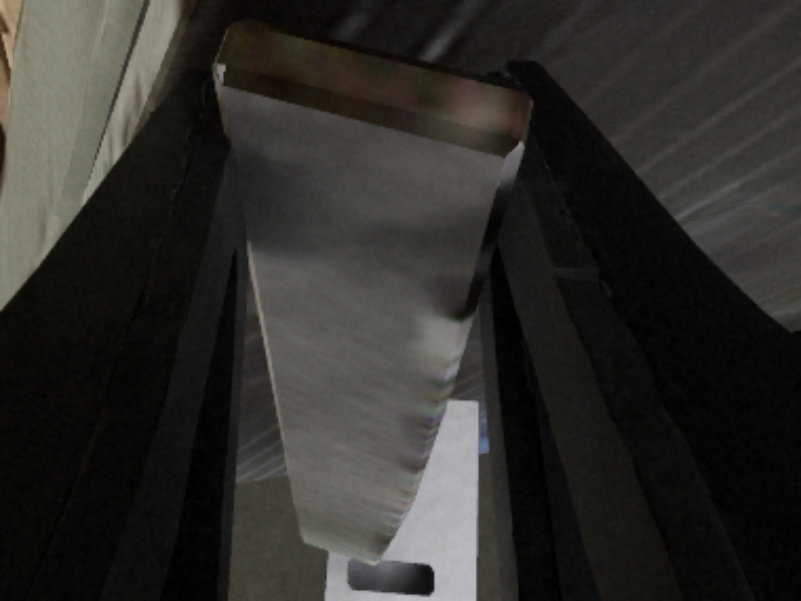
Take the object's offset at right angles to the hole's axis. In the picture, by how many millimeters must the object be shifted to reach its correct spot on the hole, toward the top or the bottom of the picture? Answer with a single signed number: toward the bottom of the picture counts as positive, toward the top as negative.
+7.0 mm

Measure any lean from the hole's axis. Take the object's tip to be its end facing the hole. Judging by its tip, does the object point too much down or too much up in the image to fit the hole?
down

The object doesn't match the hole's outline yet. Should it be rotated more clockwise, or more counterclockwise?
It should be rotated more counterclockwise.

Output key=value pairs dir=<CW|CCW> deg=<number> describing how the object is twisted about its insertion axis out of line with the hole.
dir=CW deg=11

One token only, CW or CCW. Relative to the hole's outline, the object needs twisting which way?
CCW

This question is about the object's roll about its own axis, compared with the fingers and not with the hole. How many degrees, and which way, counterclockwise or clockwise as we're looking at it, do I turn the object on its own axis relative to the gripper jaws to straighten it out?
16 degrees counterclockwise

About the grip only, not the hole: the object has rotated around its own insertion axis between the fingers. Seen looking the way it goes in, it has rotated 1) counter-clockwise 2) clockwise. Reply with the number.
2

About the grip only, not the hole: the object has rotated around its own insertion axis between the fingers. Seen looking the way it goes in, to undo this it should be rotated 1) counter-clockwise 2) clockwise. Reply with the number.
1

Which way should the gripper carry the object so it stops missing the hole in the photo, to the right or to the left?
It should carry it to the right.
